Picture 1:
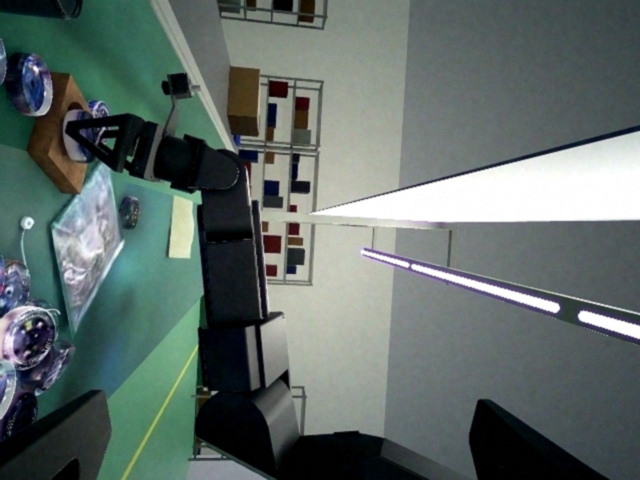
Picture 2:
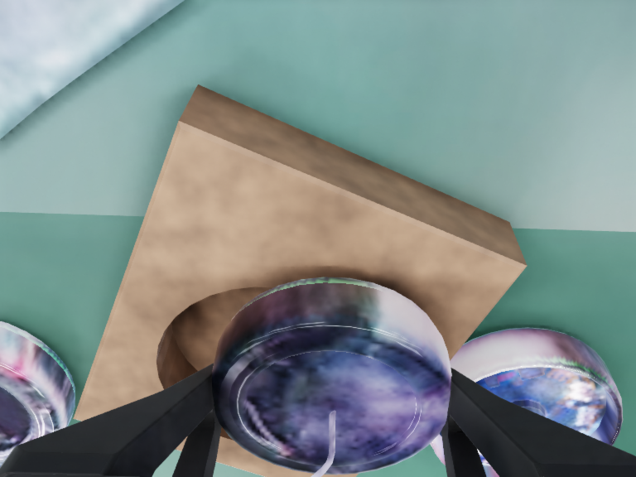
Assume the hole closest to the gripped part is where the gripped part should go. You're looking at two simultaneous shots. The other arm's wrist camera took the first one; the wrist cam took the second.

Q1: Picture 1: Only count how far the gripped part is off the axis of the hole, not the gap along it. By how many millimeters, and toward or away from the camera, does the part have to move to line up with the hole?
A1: 21 mm away from the camera.
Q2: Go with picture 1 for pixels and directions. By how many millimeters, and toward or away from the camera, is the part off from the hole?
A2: 21 mm toward the camera.
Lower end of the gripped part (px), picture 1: (74, 136)
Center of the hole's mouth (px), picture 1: (77, 129)
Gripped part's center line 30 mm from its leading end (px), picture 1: (100, 137)
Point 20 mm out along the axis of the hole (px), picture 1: (93, 130)
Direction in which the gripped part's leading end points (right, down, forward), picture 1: [-0.99, 0.01, -0.12]
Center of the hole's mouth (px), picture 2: (268, 374)
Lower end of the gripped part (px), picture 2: (331, 359)
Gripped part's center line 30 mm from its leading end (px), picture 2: (329, 452)
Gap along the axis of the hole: 5 mm
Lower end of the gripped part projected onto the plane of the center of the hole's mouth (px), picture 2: (332, 346)
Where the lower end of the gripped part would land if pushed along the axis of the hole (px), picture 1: (70, 136)
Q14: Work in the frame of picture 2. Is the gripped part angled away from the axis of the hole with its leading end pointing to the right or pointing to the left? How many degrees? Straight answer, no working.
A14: Left, 0.2°
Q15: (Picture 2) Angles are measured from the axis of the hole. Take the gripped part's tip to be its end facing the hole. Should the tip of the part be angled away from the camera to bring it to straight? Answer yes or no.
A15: yes
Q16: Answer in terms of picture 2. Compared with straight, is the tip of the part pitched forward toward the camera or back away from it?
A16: The tip is pitched forward toward the camera.
